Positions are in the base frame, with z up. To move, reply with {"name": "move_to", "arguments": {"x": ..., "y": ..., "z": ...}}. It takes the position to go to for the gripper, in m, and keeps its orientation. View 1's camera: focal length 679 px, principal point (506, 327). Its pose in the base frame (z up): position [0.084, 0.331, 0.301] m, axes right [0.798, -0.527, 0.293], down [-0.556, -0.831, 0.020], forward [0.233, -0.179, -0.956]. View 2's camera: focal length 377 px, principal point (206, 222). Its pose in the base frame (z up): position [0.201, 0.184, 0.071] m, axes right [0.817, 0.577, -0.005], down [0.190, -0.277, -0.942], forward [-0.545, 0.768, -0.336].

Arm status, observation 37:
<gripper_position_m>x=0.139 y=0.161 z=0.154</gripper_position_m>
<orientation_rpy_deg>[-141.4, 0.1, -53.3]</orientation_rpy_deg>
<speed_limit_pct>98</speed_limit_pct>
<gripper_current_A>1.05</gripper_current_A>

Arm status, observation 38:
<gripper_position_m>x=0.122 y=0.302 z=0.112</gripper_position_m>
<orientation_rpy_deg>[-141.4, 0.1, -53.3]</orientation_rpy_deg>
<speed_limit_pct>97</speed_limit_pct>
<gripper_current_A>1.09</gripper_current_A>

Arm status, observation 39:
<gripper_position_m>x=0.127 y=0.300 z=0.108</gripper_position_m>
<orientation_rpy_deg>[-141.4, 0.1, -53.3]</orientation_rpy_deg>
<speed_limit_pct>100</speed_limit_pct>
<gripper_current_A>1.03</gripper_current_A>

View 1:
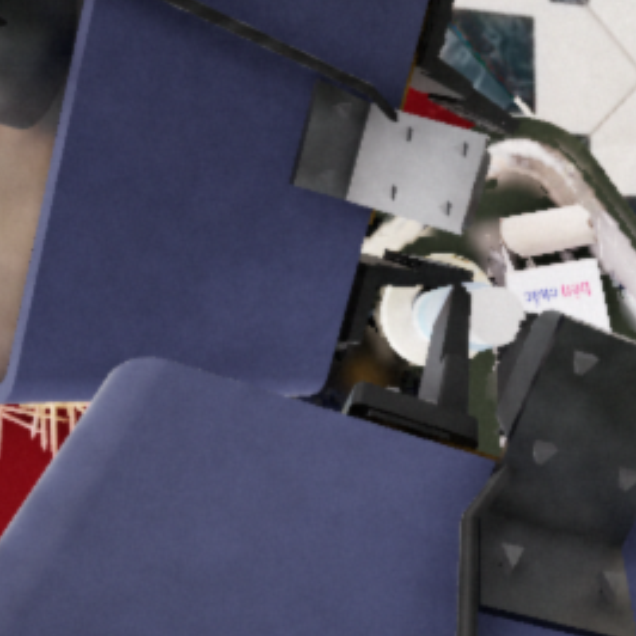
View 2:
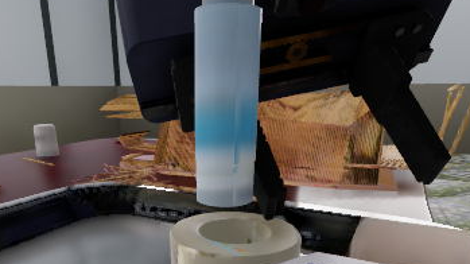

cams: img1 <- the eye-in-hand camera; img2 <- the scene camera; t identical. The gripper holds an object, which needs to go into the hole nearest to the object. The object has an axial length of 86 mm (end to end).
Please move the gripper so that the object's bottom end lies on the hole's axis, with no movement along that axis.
{"name": "move_to", "arguments": {"x": 0.132, "y": 0.300, "z": 0.108}}
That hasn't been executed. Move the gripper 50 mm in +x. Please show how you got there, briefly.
Now at x=0.127 y=0.300 z=0.108
Move by x=0.050 y=0.000 z=0.000
x: 0.127 + 0.050 = 0.177
y: 0.300 + 0.000 = 0.300
z: 0.108 + 0.000 = 0.108
Answer: {"name": "move_to", "arguments": {"x": 0.177, "y": 0.300, "z": 0.108}}
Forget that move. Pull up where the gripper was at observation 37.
x=0.139 y=0.161 z=0.154
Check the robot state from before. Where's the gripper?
x=0.127 y=0.300 z=0.108
